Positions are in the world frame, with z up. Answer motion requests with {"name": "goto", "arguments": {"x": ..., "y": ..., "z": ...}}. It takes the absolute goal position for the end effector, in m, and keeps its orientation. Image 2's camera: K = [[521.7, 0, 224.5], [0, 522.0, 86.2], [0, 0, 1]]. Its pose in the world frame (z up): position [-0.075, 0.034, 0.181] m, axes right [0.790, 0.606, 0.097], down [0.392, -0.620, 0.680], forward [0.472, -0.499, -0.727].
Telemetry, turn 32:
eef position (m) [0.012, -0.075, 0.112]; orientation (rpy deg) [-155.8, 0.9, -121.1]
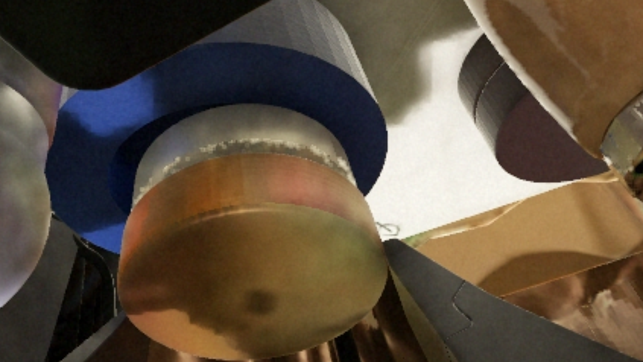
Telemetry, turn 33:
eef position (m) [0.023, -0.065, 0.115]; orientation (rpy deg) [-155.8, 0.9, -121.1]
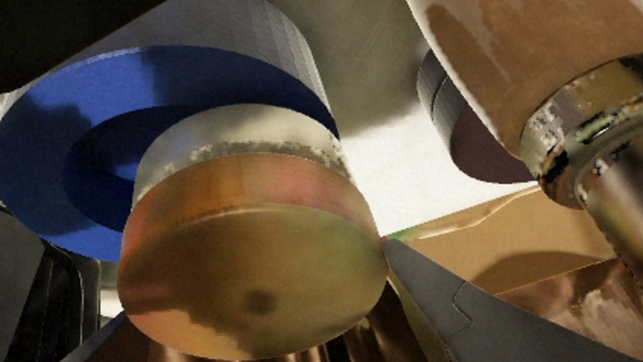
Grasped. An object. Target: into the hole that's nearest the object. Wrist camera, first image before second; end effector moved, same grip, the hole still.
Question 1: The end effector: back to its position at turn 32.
{"name": "goto", "arguments": {"x": 0.012, "y": -0.075, "z": 0.112}}
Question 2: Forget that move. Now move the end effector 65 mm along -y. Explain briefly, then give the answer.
Now at [0.023, -0.065, 0.115]
Move by [0.000, -0.065, 0.000]
x: 0.023 + 0.000 = 0.023
y: -0.065 - 0.065 = -0.130
z: 0.115 + 0.000 = 0.115
Answer: {"name": "goto", "arguments": {"x": 0.023, "y": -0.130, "z": 0.115}}
